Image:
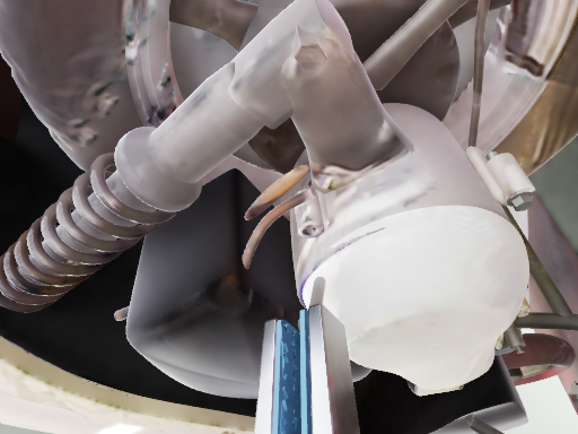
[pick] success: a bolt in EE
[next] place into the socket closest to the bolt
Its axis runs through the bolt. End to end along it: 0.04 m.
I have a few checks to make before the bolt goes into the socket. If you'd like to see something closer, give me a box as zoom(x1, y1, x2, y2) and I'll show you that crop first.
zoom(250, 190, 400, 340)
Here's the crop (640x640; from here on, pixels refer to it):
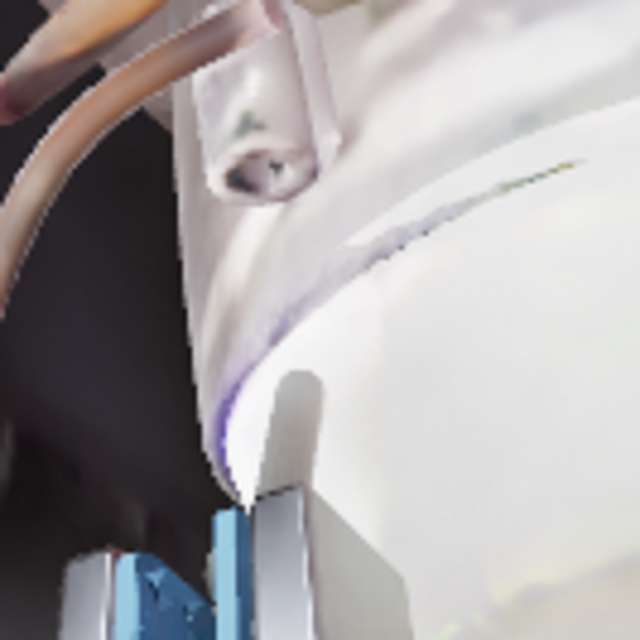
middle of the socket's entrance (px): (264, 177)
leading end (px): (301, 387)
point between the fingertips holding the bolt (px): (235, 576)
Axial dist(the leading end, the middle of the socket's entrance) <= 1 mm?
no
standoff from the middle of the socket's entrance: 30 mm
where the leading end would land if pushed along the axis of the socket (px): (268, 179)
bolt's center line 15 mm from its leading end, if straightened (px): (320, 508)
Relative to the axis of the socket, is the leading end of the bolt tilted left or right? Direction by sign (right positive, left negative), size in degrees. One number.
10
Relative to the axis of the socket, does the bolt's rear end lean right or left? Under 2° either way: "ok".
left
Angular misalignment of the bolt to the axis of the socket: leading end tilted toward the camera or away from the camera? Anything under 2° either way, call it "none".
away
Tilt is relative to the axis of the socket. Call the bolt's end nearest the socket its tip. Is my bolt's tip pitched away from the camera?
Yes.
